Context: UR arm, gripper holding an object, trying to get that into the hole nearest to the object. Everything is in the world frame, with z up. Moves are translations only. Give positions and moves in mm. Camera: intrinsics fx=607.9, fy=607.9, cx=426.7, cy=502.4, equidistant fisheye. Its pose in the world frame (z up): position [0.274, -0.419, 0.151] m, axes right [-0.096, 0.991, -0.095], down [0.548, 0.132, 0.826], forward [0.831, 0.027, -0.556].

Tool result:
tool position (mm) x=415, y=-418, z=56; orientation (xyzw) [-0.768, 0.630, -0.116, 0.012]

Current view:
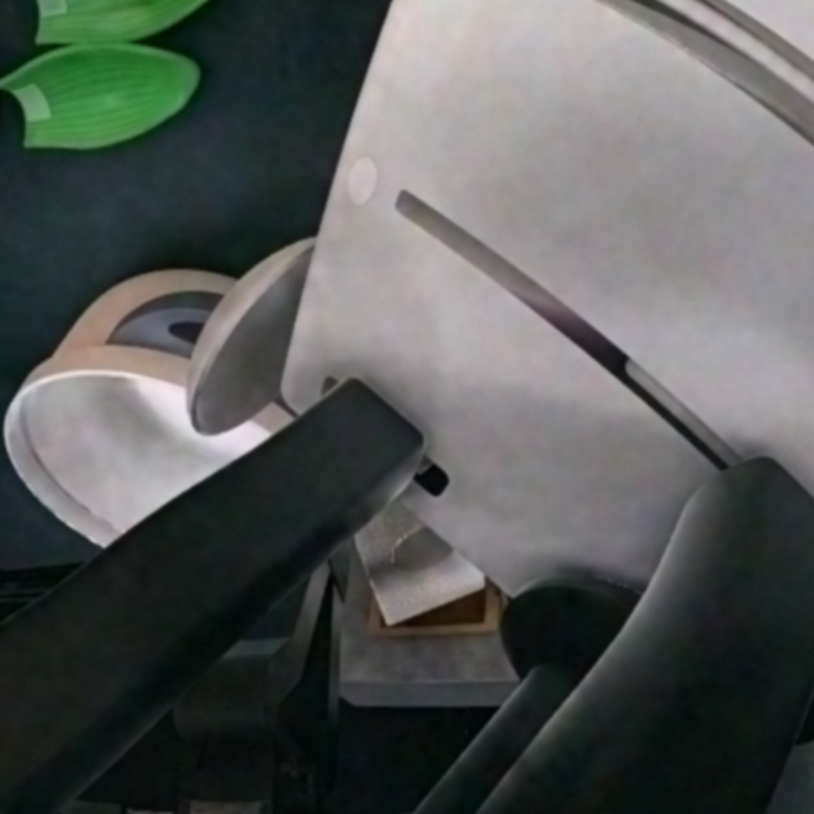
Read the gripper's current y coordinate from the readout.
-418 mm
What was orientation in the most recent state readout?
[-0.768, 0.630, -0.116, 0.012]
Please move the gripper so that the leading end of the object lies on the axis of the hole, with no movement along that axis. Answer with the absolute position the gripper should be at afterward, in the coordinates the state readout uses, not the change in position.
x=415, y=-418, z=56
